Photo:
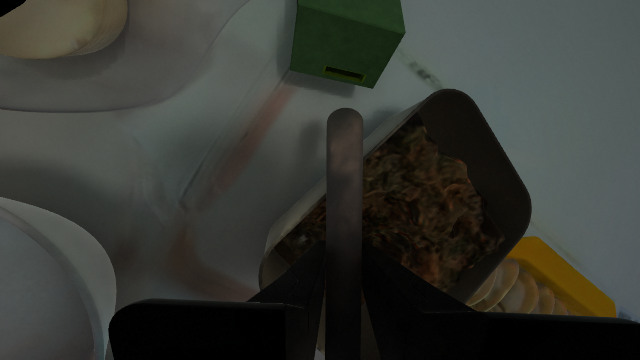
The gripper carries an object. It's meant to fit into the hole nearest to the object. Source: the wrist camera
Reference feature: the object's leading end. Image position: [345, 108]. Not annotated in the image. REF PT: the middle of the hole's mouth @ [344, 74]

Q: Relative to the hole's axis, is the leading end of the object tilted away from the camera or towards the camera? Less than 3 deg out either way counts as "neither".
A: neither
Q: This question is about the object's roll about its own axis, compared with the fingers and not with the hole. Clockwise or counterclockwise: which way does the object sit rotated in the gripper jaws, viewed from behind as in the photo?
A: Counterclockwise
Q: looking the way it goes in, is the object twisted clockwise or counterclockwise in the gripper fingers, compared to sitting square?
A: counterclockwise
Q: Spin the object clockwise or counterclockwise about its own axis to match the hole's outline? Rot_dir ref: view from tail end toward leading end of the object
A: clockwise
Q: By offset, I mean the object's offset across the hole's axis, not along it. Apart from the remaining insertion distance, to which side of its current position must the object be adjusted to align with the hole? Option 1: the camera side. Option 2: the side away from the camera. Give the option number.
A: 2
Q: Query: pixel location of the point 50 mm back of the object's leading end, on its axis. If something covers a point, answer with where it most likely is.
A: [344, 187]
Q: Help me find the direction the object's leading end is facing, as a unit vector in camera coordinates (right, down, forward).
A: [0.05, -0.92, 0.38]
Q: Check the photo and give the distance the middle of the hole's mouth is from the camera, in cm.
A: 16.3 cm
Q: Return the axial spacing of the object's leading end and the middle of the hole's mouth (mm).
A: 30 mm
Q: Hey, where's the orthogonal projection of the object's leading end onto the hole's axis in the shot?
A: [344, 110]
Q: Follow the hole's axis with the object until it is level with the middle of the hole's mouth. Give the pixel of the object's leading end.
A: [345, 71]
